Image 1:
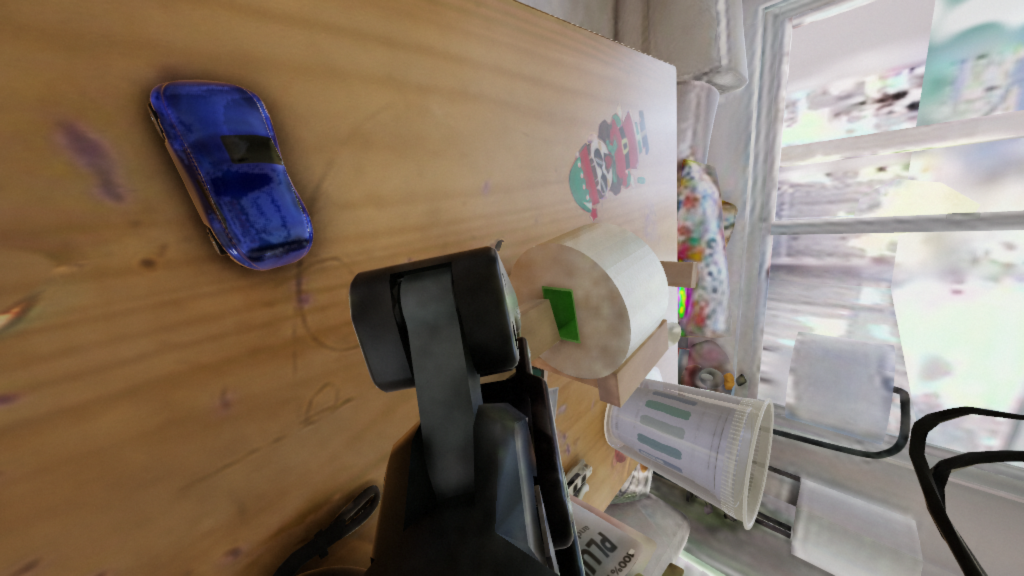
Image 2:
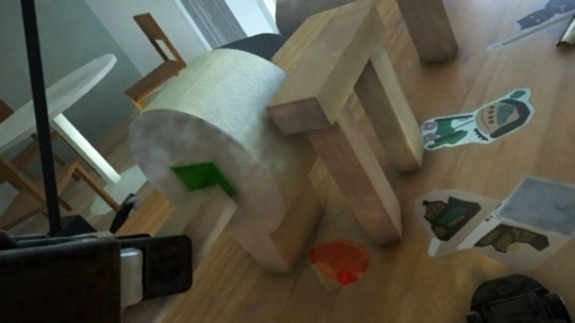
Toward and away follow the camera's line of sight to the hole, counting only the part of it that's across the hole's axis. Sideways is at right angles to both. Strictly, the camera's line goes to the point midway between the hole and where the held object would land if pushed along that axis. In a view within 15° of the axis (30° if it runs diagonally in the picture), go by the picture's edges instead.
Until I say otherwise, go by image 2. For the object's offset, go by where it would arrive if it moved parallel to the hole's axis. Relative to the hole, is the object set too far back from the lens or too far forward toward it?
Too far back from the lens, 1.8 mm.
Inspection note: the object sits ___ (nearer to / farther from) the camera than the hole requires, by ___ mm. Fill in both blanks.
Farther from, 1.8 mm
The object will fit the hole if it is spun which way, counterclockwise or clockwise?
clockwise
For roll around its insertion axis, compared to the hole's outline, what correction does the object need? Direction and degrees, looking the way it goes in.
Clockwise 8°
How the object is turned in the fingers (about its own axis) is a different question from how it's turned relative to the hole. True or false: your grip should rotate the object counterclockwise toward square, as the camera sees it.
False
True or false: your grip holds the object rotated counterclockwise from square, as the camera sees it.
True
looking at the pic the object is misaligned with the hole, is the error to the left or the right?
to the right
